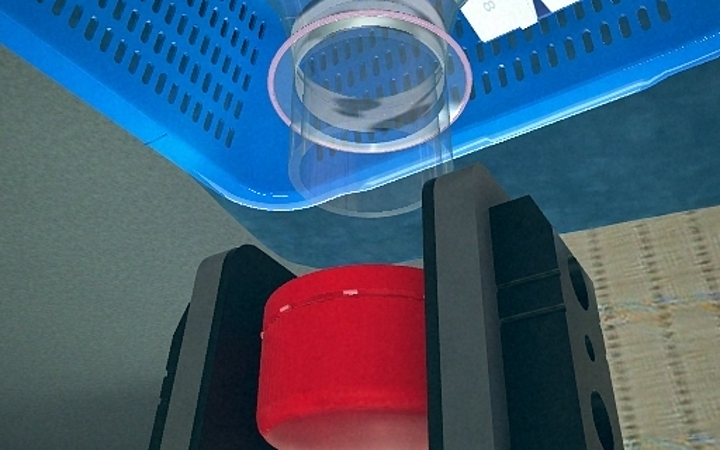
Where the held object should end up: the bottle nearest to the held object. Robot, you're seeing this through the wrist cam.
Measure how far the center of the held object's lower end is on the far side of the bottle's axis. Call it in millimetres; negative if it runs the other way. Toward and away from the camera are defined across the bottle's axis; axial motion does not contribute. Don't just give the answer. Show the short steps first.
Leading end at [376, 317], bottle at [370, 173]
Gap along the axis ≈ 22.4 mm
Pushed straight on, it lands at [374, 184]
Its miss has a component of 10.5 px away from the camera
Scale that way ≈ 3.82 px/mm
Offset = 10.5 / 3.82 = 2.7 mm
Answer: +2.7
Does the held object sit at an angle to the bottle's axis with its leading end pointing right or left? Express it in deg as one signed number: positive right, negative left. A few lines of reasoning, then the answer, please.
Leading end at [376, 317]
10 mm back along its center line: [376, 388]
If it were straight, that would be at [378, 388]
The difference has a component of 2.0 px left
At about 7.72 px/mm, that's 2.0 / 7.72 = 0.3 mm
Its rear end leans asin(0.3 / 10) = 2° that way, so its leading end points right
Answer: +2
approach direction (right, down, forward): [0.00, -0.85, 0.53]
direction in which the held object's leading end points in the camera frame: [0.02, -0.85, 0.53]
